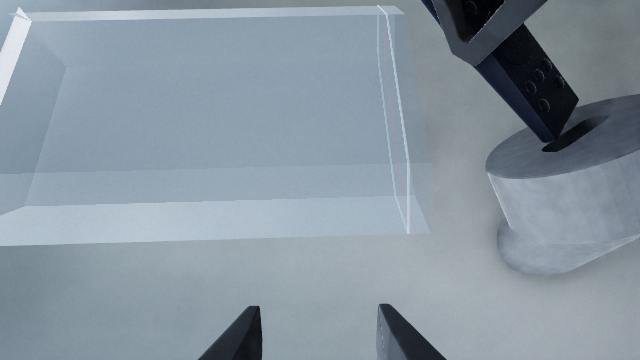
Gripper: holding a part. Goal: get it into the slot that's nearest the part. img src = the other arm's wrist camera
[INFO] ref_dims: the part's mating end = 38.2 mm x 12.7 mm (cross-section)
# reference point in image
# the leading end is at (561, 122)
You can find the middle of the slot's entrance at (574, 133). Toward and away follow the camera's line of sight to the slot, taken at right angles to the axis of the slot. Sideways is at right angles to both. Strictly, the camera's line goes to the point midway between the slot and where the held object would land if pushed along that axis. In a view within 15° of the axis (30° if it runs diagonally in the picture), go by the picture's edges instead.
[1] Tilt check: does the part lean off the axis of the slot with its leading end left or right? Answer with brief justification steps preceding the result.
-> Leading end at (561, 122)
50 mm back along its center line: (501, 44)
If it were straight, that would be at (526, 29)
The difference has a component of 28.7 px left
At about 2.34 px/mm, that's 28.7 / 2.34 = 12.3 mm
Its tail end leans asin(12.3 / 50) = 14° that way, so its leading end points right
So: right

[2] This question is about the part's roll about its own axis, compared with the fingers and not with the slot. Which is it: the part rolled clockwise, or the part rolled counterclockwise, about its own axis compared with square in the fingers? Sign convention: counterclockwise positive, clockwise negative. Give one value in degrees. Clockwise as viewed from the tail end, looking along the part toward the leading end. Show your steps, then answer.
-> Across its leading end, its midline runs from (552, 125) to (569, 119)
Square in the fingers, that would run from (554, 124) to (568, 120)
So it's rolled about 19° counterclockwise
So: 19

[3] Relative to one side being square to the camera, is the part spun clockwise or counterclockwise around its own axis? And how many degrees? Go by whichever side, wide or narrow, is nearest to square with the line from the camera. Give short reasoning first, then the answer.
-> Across its leading end, its midline runs from (552, 125) to (569, 119)
Square to the camera, that would run from (552, 127) to (569, 117)
So it's rolled about 30° clockwise
So: clockwise, 30°

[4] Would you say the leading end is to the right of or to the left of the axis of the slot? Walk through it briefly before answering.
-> Leading end at (561, 122), slot at (574, 133)
Gap along the axis ≈ 8.0 mm
Pushed straight in, it lands at (566, 136)
Its miss has a component of 9.1 px left
Scale that way ≈ 2.29 px/mm
Offset = 9.1 / 2.29 = 4.0 mm
So: left

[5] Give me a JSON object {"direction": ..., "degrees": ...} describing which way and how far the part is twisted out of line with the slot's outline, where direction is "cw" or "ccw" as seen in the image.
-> {"direction": "ccw", "degrees": 18}

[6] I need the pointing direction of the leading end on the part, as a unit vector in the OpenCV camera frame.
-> [0.65, 0.75, 0.11]

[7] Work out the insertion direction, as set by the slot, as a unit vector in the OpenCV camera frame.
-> [0.45, 0.87, 0.20]
